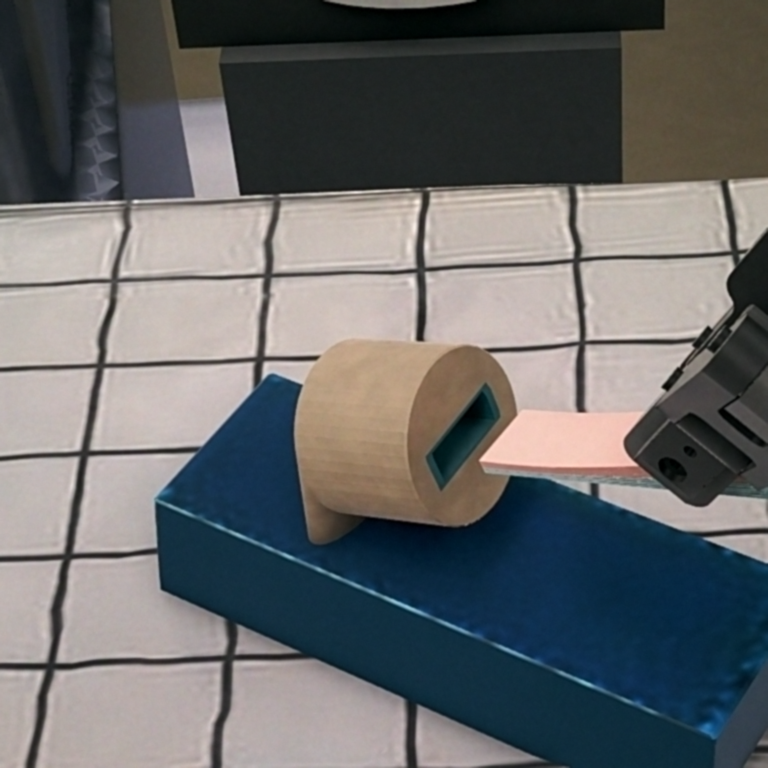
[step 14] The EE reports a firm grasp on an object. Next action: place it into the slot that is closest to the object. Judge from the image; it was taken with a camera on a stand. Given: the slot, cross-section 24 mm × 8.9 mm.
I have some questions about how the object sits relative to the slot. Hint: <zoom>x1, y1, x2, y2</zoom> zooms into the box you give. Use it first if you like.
<zoom>270, 220, 640, 590</zoom>
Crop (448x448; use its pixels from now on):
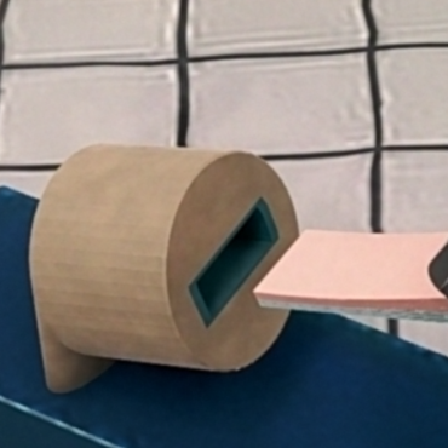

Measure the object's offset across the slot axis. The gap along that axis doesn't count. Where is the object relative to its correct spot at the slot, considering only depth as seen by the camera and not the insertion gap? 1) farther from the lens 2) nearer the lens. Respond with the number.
2

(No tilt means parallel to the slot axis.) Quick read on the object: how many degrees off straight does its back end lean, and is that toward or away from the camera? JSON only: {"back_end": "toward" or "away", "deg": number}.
{"back_end": "toward", "deg": 3}

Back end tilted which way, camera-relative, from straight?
Toward the camera.

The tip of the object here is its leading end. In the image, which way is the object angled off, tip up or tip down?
Tip down

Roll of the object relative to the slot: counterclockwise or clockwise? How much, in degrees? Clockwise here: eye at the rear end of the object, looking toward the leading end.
Clockwise, 1 degree
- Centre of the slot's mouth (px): (235, 261)
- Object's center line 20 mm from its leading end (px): (367, 269)
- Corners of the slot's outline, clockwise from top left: (258, 205), (273, 240), (211, 318), (195, 282)
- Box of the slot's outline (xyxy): [195, 205, 273, 318]
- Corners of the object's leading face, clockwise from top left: (304, 229), (311, 244), (260, 306), (252, 291)
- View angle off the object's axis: 51 degrees
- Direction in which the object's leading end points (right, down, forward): [-0.74, 0.00, 0.68]
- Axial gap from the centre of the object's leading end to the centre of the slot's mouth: 18.1 mm
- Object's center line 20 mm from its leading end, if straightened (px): (370, 275)
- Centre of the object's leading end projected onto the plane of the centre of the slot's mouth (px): (207, 260)
